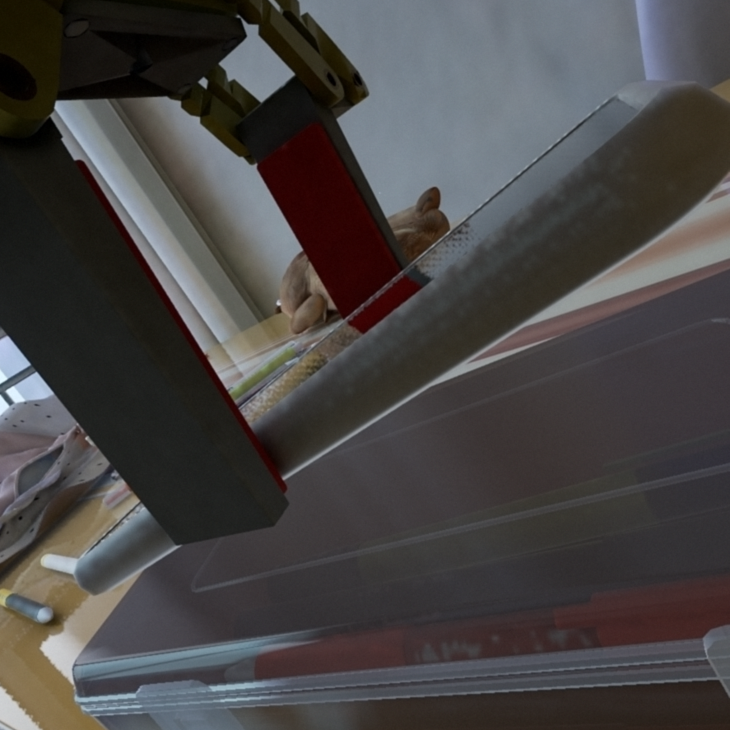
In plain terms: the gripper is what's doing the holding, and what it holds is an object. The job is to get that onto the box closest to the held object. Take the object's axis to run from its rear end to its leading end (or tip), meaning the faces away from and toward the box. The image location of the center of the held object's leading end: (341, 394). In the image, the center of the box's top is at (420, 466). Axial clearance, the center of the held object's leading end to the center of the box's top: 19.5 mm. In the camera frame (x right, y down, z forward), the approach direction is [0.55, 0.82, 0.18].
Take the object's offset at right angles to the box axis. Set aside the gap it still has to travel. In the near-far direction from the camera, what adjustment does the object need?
Move it nearer the camera.
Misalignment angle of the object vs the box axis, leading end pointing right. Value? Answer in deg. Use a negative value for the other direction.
8
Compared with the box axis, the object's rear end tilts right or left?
Left
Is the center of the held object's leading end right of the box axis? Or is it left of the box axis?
Left
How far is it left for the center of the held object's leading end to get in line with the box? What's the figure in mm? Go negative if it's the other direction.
-6
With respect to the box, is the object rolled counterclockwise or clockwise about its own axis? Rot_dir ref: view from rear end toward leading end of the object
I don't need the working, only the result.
Clockwise
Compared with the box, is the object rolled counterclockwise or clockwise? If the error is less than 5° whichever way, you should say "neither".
neither
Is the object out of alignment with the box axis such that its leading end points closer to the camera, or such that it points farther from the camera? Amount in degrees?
Closer, 10°
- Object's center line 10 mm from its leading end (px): (311, 360)
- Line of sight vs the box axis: 62°
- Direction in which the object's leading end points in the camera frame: [0.66, 0.75, 0.02]
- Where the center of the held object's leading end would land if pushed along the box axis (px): (387, 463)
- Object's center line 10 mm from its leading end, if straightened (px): (316, 357)
